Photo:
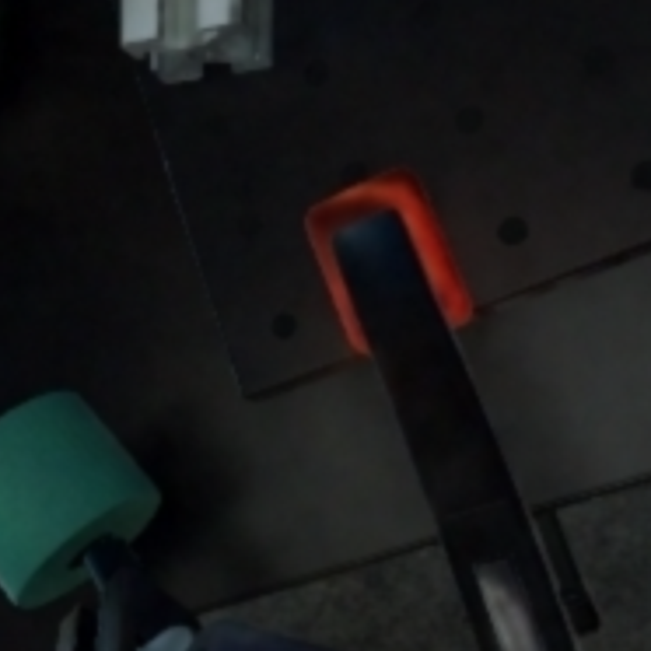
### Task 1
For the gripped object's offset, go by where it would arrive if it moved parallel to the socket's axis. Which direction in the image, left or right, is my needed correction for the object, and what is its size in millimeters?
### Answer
Left, 2 mm
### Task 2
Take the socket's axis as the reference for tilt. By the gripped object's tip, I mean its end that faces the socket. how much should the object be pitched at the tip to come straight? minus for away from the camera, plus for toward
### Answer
+14°
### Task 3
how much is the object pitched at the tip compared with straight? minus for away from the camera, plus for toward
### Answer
-14°
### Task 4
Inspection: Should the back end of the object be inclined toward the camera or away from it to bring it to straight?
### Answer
The back end should be inclined 14° away from the camera.
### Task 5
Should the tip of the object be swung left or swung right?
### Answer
It should be swung left.
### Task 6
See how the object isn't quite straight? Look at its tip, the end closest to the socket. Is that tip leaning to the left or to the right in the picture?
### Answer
Right
